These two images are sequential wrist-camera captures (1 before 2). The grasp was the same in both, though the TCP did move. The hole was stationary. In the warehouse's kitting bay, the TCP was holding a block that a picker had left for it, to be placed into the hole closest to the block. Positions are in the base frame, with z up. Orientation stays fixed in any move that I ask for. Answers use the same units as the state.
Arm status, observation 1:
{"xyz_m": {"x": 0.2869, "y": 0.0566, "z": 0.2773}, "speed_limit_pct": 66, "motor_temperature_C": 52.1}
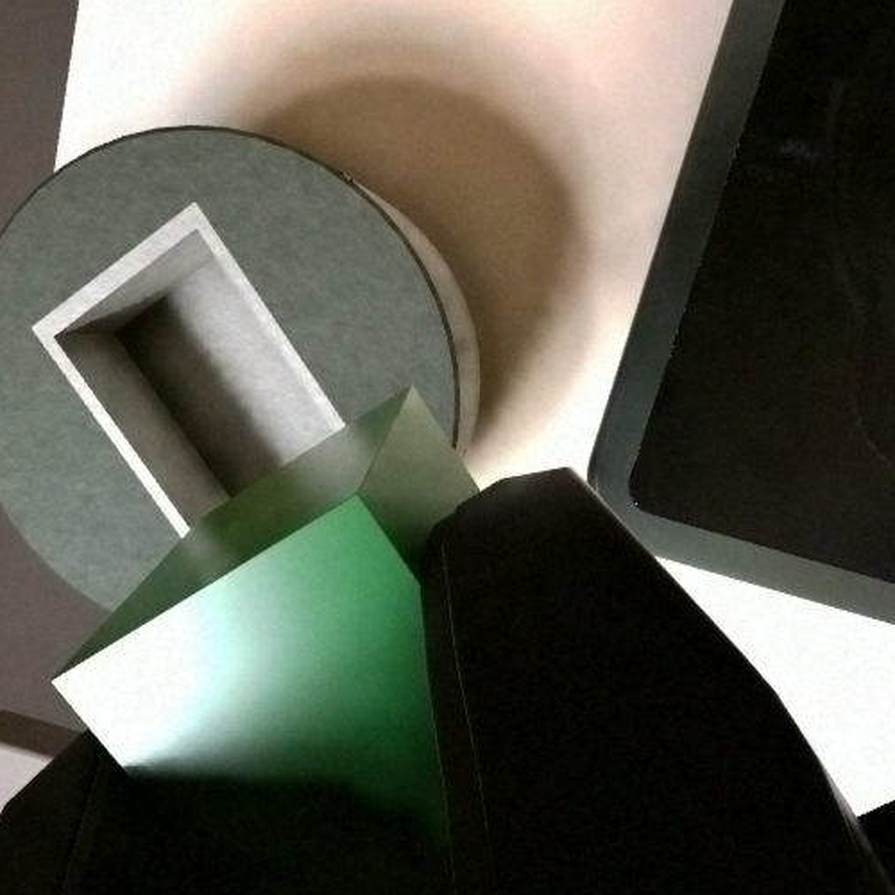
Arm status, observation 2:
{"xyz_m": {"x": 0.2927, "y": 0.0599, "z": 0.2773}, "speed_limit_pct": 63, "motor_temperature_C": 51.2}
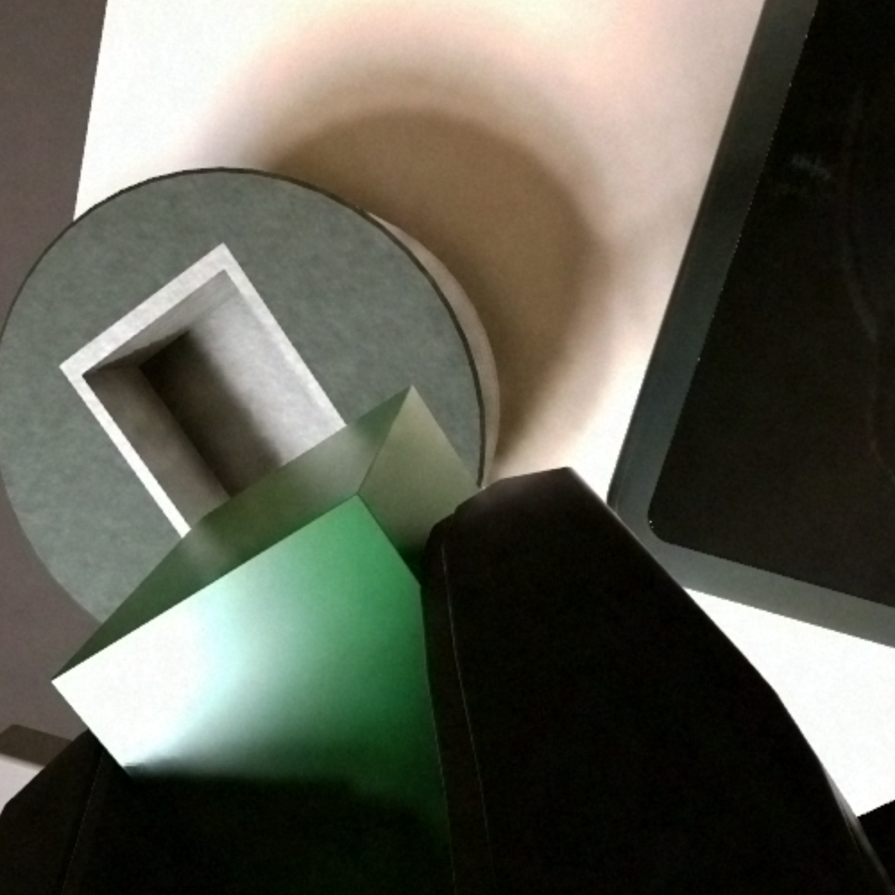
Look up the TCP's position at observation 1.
{"x": 0.2869, "y": 0.0566, "z": 0.2773}
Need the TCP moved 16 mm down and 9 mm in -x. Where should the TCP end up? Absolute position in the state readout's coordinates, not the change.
{"x": 0.2837, "y": 0.0599, "z": 0.2613}
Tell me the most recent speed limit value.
63%
